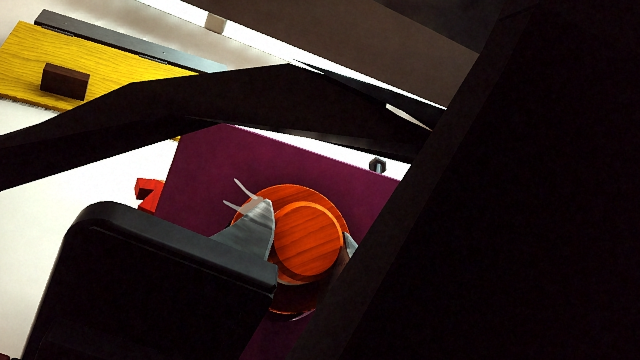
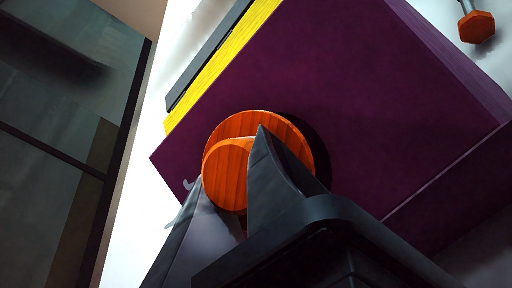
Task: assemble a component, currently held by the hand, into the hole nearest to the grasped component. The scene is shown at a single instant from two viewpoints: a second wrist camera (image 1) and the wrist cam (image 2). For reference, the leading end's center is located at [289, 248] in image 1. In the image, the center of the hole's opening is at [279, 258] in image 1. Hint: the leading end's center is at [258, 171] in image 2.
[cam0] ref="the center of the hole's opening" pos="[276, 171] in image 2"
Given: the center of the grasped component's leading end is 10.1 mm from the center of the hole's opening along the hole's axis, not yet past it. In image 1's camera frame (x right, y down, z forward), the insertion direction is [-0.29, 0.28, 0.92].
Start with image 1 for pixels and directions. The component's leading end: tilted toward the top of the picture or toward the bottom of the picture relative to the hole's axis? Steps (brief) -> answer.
Leading end at [289, 248]
10 mm back along its center line: [300, 243]
If it were straight, that would be at [298, 242]
The difference has a component of 1.2 px toward the bottom of the picture
At about 3.71 px/mm, that's 1.2 / 3.71 = 0.3 mm
Its back end leans asin(0.3 / 10) = 2° that way, so its leading end points toward the top of the picture
=> Up
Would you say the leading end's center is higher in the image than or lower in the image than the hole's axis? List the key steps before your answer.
Leading end at [289, 248], hole at [279, 258]
Gap along the axis ≈ 10.1 mm
Pushed straight in, it lands at [281, 254]
Its miss has a component of 4.5 px toward the top of the picture
Scale that way ≈ 3.33 px/mm
Offset = 4.5 / 3.33 = 1.4 mm
=> Higher
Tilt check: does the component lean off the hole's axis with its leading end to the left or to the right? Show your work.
Leading end at [289, 248]
10 mm back along its center line: [300, 243]
If it were straight, that would be at [298, 242]
The difference has a component of 2.2 px to the right
At about 3.64 px/mm, that's 2.2 / 3.64 = 0.6 mm
Its back end leans asin(0.6 / 10) = 3° that way, so its leading end points to the left
=> Left
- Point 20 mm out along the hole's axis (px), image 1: [295, 247]
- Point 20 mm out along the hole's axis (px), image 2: [242, 181]
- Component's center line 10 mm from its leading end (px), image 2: [241, 175]
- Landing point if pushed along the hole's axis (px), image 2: [274, 166]
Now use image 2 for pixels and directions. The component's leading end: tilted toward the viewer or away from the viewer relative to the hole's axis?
Away
